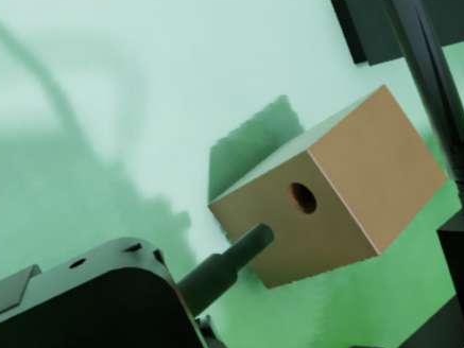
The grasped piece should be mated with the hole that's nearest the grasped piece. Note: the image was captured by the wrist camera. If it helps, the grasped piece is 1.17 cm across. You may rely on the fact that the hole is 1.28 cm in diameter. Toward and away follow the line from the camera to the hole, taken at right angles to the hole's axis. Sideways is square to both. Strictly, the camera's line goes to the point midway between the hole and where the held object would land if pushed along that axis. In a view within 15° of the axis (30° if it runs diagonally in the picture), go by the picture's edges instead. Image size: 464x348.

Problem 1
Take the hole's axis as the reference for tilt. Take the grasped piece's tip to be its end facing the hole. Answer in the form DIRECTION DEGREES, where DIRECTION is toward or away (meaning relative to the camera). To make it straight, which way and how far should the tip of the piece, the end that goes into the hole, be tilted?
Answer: toward 6.4
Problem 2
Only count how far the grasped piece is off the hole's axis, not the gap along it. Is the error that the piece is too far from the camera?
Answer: No
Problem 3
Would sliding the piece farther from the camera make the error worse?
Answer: No
